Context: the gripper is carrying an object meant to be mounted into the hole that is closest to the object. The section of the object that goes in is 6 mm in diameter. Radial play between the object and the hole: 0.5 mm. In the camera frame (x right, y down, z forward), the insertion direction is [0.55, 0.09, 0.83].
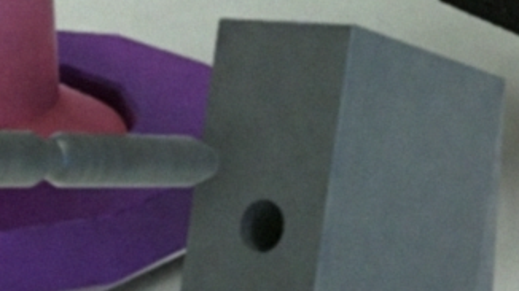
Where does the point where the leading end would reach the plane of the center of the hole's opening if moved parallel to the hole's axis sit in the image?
(294, 179)

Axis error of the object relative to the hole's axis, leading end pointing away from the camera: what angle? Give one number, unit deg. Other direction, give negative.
-4

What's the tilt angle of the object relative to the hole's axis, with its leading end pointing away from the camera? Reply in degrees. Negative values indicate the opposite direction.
-4

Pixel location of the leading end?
(210, 161)

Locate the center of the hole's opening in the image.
(261, 226)

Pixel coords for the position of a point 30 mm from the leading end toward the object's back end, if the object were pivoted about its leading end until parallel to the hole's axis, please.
(41, 125)

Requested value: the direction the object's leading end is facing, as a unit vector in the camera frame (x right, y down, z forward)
[0.62, -0.02, 0.79]

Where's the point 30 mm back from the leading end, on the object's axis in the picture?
(24, 158)

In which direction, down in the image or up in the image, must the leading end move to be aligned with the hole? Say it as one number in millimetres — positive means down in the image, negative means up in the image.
6.6

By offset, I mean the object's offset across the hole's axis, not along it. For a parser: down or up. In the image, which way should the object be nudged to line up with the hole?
down

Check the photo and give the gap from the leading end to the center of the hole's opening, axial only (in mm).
17.9 mm

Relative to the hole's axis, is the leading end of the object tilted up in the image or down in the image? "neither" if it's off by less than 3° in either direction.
up

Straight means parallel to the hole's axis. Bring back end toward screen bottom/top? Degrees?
Toward screen top, 7°

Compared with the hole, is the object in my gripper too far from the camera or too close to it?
It's too close to the camera.

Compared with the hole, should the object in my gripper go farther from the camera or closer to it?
It should go farther from the camera.
